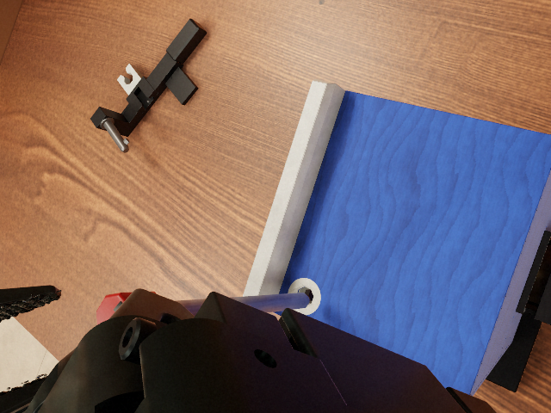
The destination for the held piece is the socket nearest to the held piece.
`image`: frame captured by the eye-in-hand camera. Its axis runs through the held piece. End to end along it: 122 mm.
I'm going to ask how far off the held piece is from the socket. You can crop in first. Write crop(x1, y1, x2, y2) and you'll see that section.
crop(260, 270, 360, 370)
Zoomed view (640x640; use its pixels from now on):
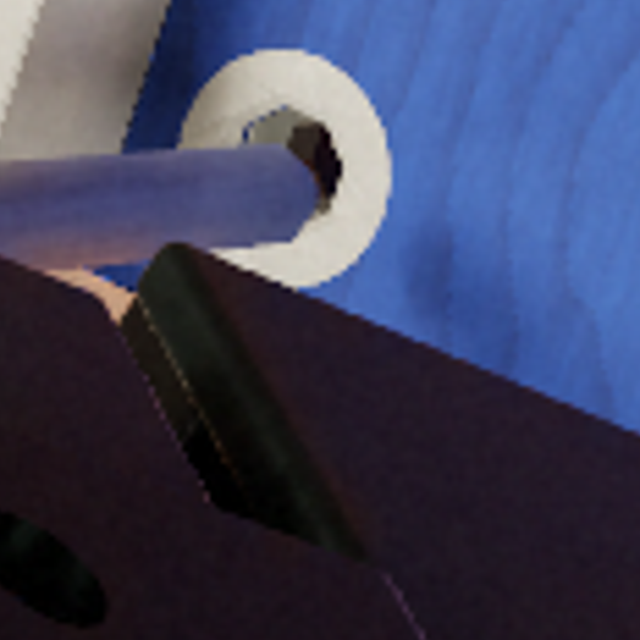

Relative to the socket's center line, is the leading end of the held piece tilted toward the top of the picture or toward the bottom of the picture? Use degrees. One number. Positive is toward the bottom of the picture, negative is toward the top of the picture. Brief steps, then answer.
Leading end at [298, 192]
30 mm back along its center line: [103, 210]
If it were straight, that would be at [97, 219]
The difference has a component of 8.2 px toward the top of the picture
At about 15.61 px/mm, that's 8.2 / 15.61 = 0.5 mm
Its tail end leans asin(0.5 / 30) = 1° that way, so its leading end points toward the bottom of the picture
=> 1

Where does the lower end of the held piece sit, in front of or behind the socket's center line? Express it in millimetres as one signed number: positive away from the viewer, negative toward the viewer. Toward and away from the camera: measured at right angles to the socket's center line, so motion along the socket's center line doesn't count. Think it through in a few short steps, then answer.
Leading end at [298, 192], socket at [281, 168]
Gap along the axis ≈ 9.7 mm
Pushed straight in, it lands at [353, 184]
Its miss has a component of 69.5 px toward the viewer
Scale that way ≈ 11.89 px/mm
Offset = 69.5 / 11.89 = 5.8 mm
=> -5.8

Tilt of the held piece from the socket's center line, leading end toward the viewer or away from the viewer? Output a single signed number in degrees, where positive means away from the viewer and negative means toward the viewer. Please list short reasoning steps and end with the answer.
If it were straight, the held piece would be seen about 26° from end-on
It's seen about 25° from end-on
Its tail end leans 26 - 25 = 1° toward the viewer, so its leading end points away from the viewer
=> 1

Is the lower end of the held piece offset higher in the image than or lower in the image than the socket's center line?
lower

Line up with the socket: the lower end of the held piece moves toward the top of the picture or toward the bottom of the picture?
up
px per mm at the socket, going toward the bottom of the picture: 13.3
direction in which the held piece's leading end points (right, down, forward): [0.47, 0.12, 0.87]
